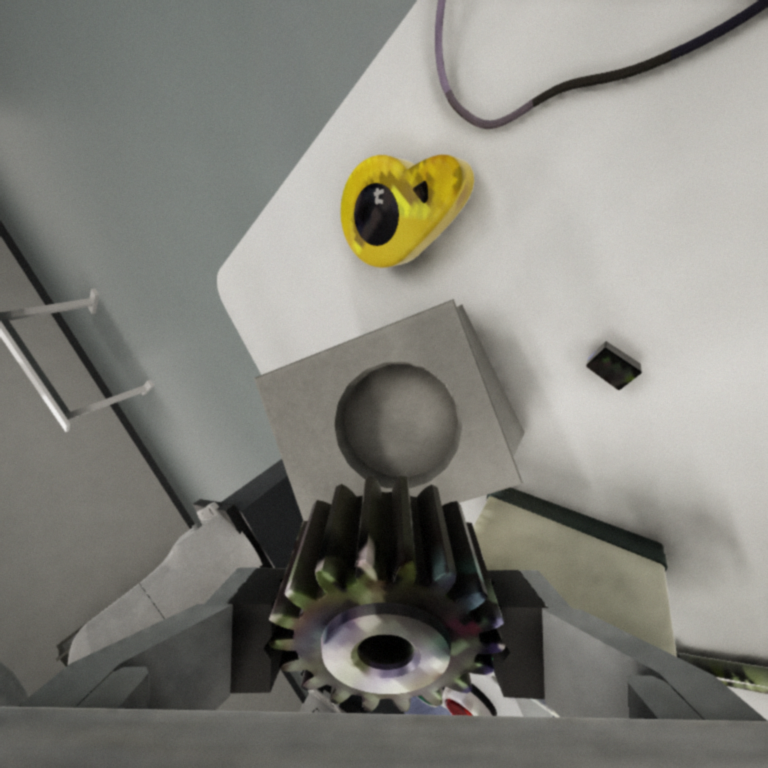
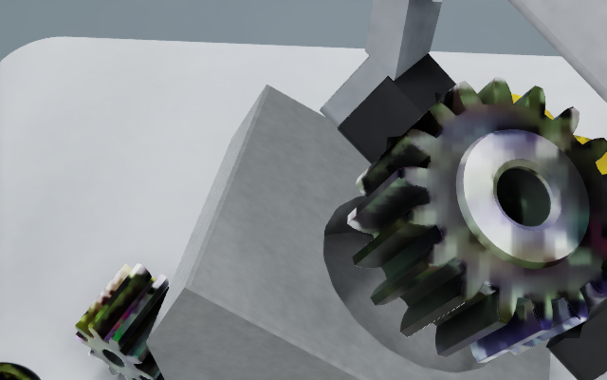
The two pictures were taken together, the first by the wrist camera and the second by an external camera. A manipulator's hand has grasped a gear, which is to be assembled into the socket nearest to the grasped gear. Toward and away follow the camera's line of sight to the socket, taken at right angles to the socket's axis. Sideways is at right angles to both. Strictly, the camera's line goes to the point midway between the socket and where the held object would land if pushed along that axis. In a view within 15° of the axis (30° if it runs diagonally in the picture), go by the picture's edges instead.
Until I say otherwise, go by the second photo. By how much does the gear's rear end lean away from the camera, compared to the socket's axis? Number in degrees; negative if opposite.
-20

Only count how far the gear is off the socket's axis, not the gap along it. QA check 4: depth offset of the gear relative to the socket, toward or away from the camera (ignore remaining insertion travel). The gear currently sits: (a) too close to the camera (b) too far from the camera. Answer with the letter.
a

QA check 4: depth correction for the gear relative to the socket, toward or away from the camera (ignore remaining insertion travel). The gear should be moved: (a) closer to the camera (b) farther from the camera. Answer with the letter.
b

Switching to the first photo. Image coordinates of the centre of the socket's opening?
(396, 425)

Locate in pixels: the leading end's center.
(386, 546)

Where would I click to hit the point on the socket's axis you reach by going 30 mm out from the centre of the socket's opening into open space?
(387, 439)

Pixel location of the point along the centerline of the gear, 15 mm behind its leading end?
(386, 599)

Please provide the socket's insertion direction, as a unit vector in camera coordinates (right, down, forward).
[0.14, -0.01, 0.99]

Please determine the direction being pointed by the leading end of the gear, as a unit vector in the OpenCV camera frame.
[0.02, -0.35, 0.94]

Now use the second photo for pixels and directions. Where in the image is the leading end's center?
(461, 241)

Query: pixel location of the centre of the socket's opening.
(418, 279)

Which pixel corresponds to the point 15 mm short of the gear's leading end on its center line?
(496, 216)

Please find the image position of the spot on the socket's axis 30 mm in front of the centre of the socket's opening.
(486, 203)

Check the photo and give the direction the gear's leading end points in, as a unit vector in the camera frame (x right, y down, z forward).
[-0.34, 0.36, 0.87]

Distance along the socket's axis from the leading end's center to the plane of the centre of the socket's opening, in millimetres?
38.7 mm

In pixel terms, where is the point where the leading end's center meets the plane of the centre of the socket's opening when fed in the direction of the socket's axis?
(367, 344)

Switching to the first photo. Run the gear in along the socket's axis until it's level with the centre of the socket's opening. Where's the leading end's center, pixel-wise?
(398, 496)
